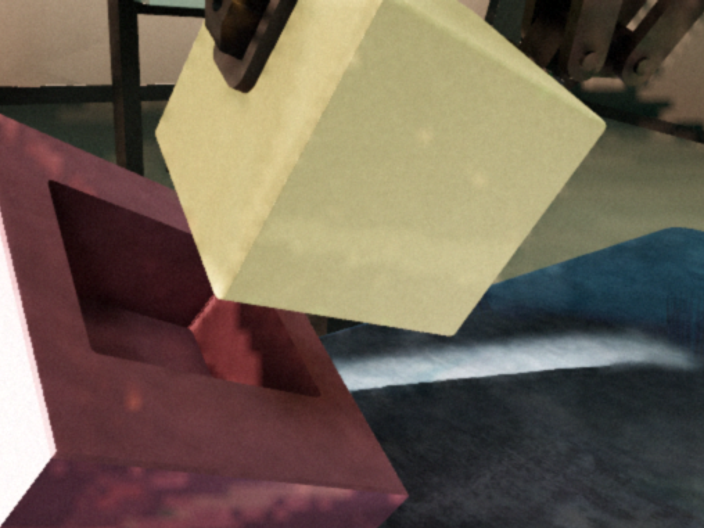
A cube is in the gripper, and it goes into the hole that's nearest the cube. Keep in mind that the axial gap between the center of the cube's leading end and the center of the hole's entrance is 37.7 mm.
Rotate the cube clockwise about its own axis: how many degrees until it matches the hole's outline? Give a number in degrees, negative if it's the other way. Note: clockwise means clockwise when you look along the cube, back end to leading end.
-3
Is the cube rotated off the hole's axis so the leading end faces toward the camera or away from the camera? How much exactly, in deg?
6° away
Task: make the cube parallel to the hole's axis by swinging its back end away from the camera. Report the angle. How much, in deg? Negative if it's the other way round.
6
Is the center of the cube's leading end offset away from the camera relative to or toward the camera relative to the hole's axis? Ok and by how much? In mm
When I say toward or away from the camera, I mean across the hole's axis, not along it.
8.1 mm toward
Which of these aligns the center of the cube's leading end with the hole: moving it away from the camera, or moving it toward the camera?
away
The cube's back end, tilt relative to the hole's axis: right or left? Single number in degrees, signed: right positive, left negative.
-7
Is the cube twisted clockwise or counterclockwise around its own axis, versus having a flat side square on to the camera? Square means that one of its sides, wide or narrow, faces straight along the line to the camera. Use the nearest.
counterclockwise
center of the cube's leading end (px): (303, 239)
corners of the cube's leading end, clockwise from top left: (144, 129), (359, 201), (459, 346), (214, 300)
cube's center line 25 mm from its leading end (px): (347, 163)
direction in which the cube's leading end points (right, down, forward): [-0.53, 0.74, 0.41]
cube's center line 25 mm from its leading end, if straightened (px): (359, 168)
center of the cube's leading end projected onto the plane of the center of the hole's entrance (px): (226, 336)
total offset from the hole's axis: 18.3 mm
